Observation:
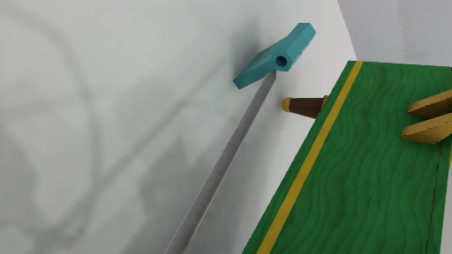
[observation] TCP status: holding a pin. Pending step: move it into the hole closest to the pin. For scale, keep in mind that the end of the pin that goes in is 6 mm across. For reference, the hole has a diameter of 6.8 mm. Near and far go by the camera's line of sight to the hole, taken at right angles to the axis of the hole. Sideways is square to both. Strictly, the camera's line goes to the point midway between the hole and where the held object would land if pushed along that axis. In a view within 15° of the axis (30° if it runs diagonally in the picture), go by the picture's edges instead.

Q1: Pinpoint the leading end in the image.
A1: (274, 71)

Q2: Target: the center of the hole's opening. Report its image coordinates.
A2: (281, 61)

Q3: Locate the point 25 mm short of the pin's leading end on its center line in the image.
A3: (260, 96)

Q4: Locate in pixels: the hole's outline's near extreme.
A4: (284, 57)

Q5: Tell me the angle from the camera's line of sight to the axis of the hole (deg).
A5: 35

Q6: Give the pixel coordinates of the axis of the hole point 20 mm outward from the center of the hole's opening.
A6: (266, 78)

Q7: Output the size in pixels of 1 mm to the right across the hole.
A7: 1.8

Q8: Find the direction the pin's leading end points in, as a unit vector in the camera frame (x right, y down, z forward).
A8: [0.38, -0.63, 0.68]

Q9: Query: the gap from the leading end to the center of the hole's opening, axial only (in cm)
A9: 0.7

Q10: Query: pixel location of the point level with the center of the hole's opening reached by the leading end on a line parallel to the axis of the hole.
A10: (279, 64)

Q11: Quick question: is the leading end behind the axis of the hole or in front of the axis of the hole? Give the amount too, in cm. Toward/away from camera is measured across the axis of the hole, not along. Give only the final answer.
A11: 0.3 cm behind

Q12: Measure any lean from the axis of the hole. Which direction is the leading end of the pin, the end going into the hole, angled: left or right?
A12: left
